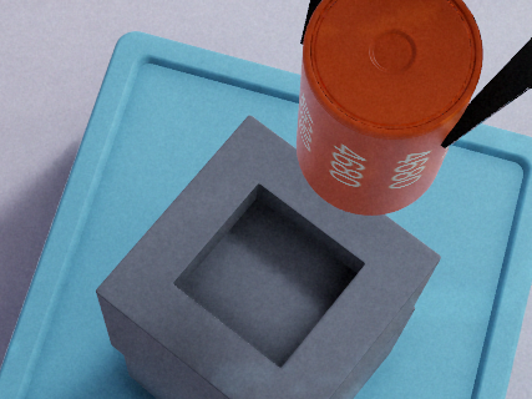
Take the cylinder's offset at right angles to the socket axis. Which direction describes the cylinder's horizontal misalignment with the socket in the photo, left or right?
Right
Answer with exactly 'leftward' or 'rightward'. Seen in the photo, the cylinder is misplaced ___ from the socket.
rightward
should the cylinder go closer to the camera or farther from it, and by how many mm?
closer to the camera, 27.9 mm
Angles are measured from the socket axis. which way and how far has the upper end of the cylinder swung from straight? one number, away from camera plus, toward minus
-5.5°
